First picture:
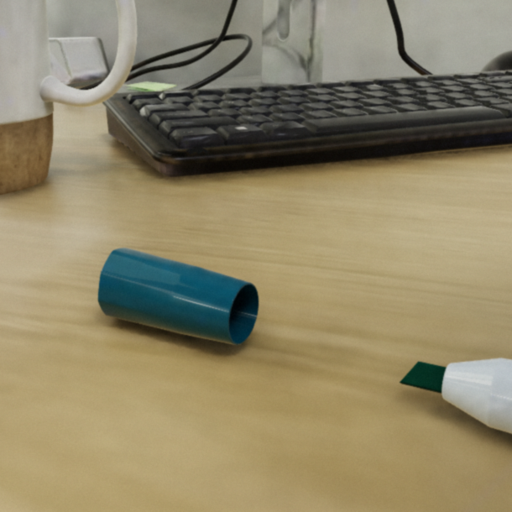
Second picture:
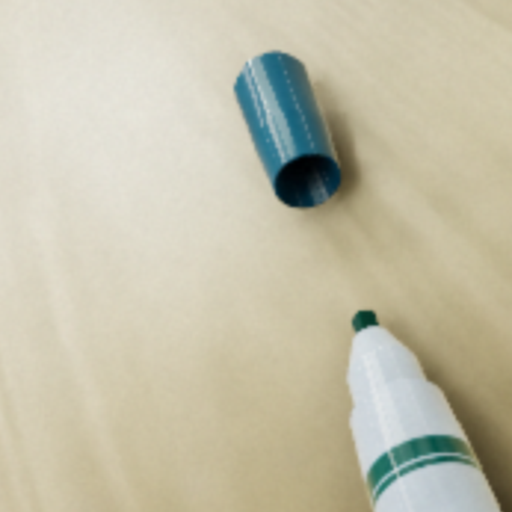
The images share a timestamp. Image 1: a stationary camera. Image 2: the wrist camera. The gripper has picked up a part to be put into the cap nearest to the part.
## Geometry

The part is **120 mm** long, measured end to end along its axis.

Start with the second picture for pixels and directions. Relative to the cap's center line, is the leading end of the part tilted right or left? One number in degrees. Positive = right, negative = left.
1

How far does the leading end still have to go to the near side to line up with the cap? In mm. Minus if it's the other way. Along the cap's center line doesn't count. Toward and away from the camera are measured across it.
4.1

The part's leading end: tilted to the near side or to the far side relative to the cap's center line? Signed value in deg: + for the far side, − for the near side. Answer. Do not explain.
3
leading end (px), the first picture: [402, 375]
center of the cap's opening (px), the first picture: [244, 313]
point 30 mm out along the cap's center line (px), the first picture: [384, 349]
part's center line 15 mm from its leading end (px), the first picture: [491, 396]
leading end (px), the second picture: [359, 314]
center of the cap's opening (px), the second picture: [307, 181]
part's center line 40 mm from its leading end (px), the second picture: [424, 489]
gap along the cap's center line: 33.8 mm
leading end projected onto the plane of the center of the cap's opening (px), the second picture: [313, 196]
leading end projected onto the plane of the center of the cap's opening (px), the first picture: [242, 331]

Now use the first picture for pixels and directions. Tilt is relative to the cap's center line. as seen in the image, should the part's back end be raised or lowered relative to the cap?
it should be lowered.

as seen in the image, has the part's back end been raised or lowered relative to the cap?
it's been raised.
